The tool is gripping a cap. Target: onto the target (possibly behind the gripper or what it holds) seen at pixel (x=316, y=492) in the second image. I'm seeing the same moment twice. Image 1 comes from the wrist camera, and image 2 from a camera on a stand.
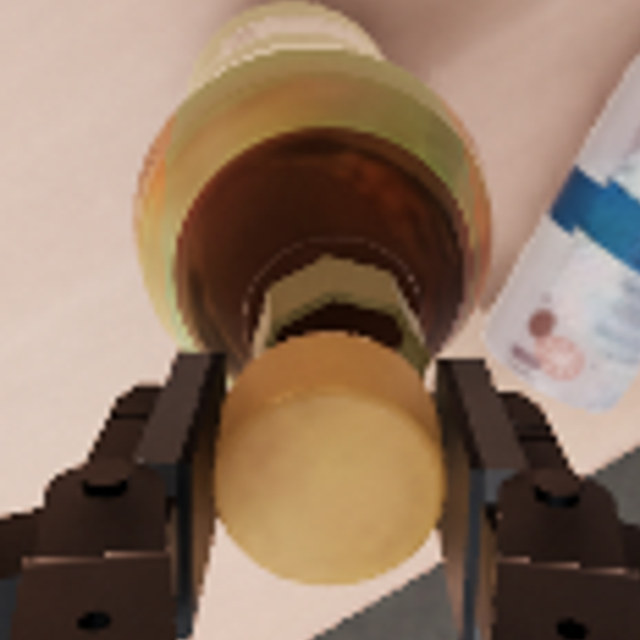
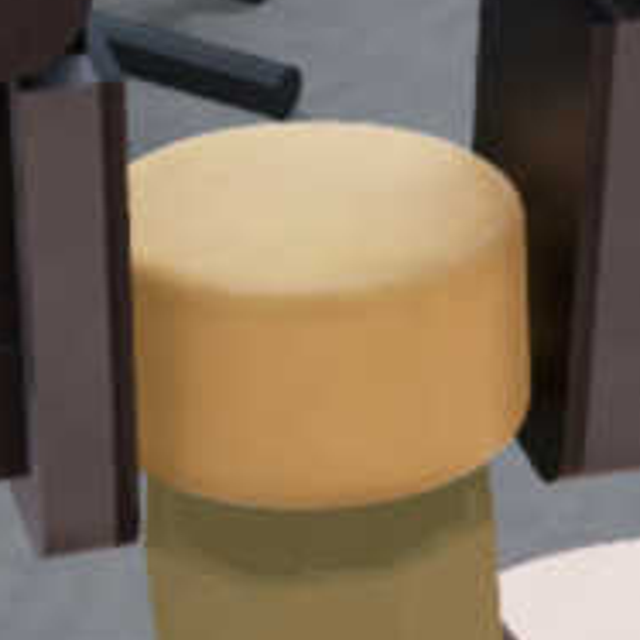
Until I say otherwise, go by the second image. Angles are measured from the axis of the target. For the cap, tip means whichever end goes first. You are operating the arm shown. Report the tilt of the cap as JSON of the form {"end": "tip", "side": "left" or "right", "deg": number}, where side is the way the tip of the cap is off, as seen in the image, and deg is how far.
{"end": "tip", "side": "left", "deg": 4}
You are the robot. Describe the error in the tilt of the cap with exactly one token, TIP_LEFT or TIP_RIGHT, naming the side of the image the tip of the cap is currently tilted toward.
TIP_LEFT
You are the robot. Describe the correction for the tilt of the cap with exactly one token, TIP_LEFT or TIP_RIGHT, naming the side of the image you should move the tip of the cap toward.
TIP_RIGHT
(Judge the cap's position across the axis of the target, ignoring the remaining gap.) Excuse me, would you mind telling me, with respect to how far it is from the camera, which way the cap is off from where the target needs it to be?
Too far from the camera
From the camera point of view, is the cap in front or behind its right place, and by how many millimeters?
Behind, 7.8 mm
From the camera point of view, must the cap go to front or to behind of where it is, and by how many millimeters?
To front, 7.8 mm
